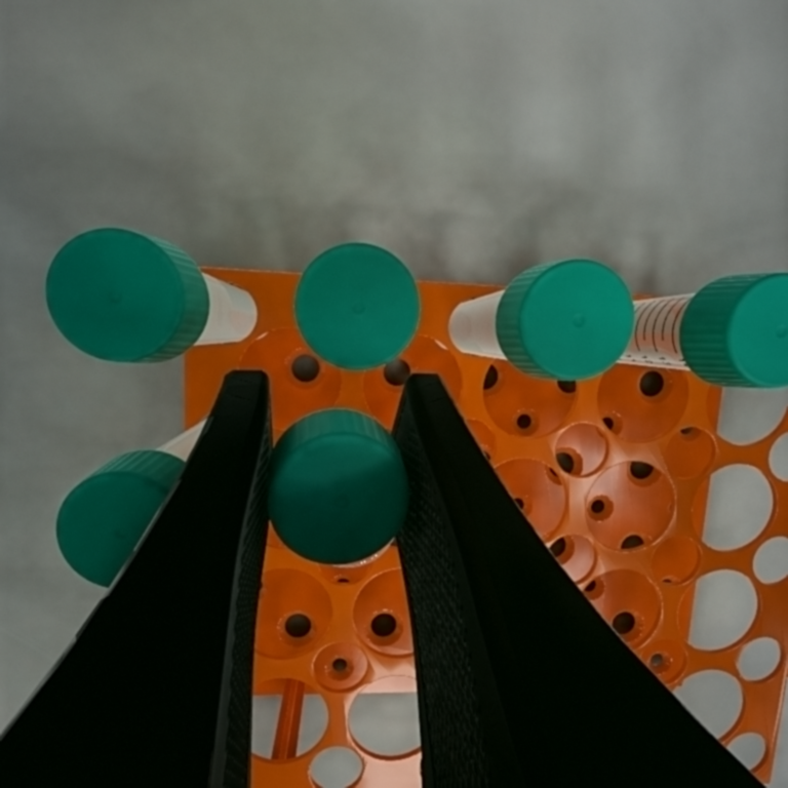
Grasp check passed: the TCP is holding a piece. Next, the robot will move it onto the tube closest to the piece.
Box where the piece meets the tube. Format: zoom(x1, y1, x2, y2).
zoom(190, 330, 580, 720)
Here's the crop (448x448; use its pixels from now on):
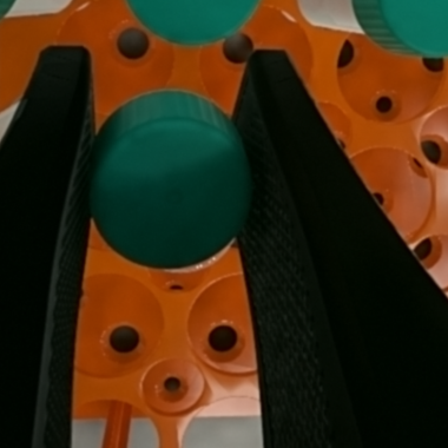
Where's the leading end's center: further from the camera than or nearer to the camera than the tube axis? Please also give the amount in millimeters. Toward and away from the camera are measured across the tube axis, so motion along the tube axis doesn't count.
9 mm nearer
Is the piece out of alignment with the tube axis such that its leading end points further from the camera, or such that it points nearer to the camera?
nearer
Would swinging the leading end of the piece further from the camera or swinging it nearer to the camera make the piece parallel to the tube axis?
further
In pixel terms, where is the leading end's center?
[168, 163]
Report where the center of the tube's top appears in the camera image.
[182, 218]
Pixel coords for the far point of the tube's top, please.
[179, 272]
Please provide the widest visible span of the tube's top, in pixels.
114
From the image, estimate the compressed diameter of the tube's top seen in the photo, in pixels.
108
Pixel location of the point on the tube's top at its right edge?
[239, 220]
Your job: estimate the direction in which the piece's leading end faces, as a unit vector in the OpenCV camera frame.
[-0.18, -0.20, 0.96]
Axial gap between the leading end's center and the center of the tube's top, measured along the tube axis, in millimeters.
2 mm
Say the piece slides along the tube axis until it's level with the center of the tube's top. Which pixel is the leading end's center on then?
[168, 159]
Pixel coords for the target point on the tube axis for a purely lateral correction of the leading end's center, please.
[182, 223]
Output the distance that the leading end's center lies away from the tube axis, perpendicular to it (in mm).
9
